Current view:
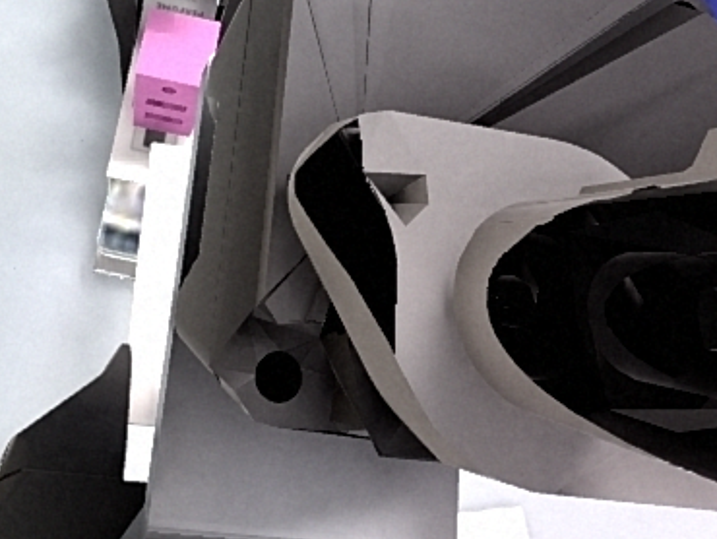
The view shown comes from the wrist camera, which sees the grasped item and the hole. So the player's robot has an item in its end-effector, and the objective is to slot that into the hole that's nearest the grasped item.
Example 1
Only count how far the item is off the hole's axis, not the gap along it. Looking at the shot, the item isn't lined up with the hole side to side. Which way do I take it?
Left
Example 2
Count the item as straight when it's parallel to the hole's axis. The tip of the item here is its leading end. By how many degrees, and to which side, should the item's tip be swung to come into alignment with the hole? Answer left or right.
4.6 degrees, right
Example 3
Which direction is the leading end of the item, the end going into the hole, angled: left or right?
left
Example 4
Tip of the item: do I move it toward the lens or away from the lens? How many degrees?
Toward the lens, 17.9°
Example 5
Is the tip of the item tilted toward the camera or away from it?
away
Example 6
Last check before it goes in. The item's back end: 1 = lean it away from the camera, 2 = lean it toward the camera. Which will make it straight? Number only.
1
